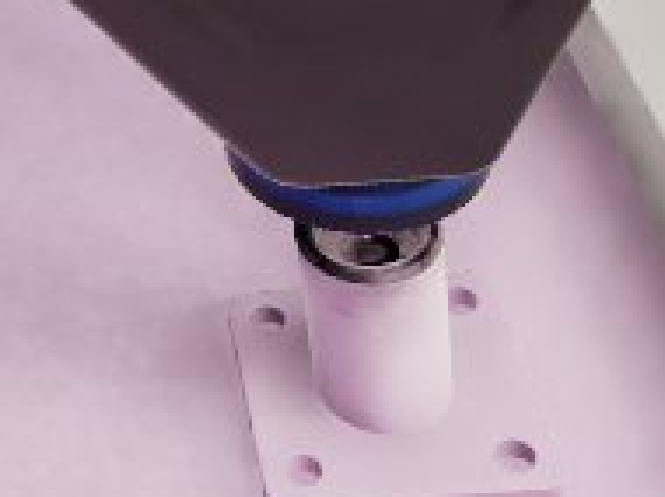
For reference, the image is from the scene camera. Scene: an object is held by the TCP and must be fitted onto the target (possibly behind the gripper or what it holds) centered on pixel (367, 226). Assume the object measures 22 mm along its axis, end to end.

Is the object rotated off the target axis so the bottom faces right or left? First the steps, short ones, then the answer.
Bottom at (354, 148)
10 mm back along its center line: (351, 20)
If it were straight, that would be at (341, 20)
The difference has a component of 10.3 px right
At about 19.72 px/mm, that's 10.3 / 19.72 = 0.5 mm
Its back end leans asin(0.5 / 10) = 3° that way, so its bottom points left
Final answer: Left
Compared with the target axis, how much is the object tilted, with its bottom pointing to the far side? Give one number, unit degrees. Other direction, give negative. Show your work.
If it were straight, the object would be seen about 45° from end-on
It's seen about 45° from end-on
Its back end leans 45 - 45 = 0°
Final answer: 0
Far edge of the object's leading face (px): (346, 66)
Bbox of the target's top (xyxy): [292, 176, 444, 279]
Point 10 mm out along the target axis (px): (355, 107)
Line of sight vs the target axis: 43°
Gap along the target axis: 7.0 mm
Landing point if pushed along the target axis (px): (362, 230)
